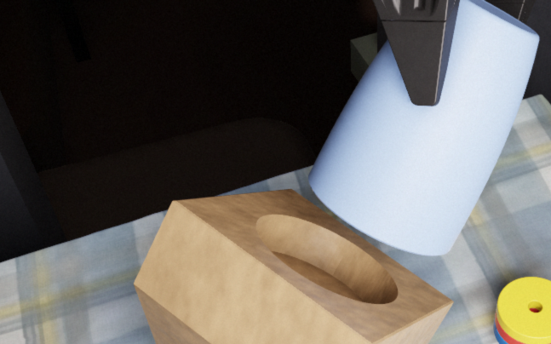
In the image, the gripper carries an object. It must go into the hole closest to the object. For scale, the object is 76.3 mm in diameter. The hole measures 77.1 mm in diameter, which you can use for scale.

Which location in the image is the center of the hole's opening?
(328, 257)

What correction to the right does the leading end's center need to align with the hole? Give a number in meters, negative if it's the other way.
-0.0110

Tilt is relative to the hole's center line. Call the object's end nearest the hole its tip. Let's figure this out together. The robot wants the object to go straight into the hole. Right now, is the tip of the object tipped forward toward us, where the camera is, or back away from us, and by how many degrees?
Back away from us, 3 degrees.

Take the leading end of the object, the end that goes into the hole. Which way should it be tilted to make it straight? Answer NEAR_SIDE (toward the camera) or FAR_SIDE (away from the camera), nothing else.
NEAR_SIDE

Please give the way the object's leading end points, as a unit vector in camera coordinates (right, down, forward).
[-0.46, 0.81, 0.37]

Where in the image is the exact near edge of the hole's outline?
(313, 282)

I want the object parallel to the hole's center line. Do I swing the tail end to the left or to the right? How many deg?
1° right

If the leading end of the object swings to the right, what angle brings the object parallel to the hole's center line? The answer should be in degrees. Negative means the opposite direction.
-1

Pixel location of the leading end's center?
(380, 211)

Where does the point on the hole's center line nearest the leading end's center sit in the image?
(359, 201)

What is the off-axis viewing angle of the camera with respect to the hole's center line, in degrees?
70

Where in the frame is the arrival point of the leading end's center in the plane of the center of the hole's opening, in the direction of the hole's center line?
(348, 267)

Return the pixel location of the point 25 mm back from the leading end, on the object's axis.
(404, 167)
